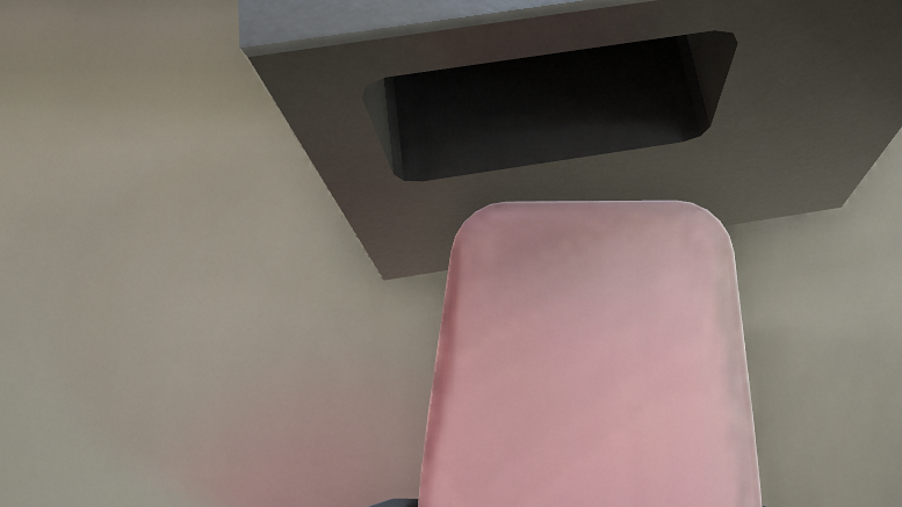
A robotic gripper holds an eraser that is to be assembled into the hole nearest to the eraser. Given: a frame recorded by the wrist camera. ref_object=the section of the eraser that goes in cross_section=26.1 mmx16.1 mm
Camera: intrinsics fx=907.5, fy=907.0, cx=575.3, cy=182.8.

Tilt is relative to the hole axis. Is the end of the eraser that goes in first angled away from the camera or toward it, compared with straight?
toward
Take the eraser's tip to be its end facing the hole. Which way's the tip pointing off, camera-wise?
Toward the camera.
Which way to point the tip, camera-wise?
Away from the camera.
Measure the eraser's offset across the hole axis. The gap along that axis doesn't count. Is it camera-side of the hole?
No.
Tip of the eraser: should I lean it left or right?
Left.
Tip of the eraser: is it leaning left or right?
Right.
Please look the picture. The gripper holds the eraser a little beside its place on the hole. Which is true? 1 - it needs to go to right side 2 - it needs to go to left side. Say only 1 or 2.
2
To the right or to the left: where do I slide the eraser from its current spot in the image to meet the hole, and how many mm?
To the left, 2.1 mm
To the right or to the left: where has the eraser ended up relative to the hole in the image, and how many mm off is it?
To the right, 2.1 mm
